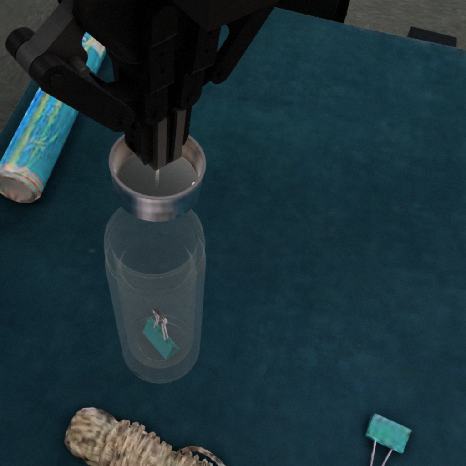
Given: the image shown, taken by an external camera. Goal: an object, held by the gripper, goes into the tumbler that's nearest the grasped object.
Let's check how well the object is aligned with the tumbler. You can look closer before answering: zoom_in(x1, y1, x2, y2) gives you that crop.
zoom_in(50, 100, 280, 330)
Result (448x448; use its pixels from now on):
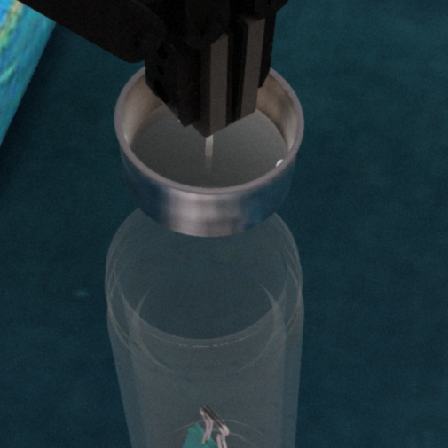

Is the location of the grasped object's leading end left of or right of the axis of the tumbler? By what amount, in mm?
Right, 3.0 mm

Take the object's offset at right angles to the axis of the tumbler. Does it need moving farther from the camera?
Yes.

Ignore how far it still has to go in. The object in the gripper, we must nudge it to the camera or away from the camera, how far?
Away from the camera, 2.2 mm.
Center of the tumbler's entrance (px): [203, 263]
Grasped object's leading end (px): [208, 167]
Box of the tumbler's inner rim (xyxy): [116, 193, 287, 338]
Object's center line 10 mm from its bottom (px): [209, 145]
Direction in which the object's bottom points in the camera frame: [-0.12, 0.56, 0.82]
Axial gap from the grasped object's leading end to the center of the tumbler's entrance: 54.3 mm
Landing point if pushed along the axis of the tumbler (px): [213, 268]
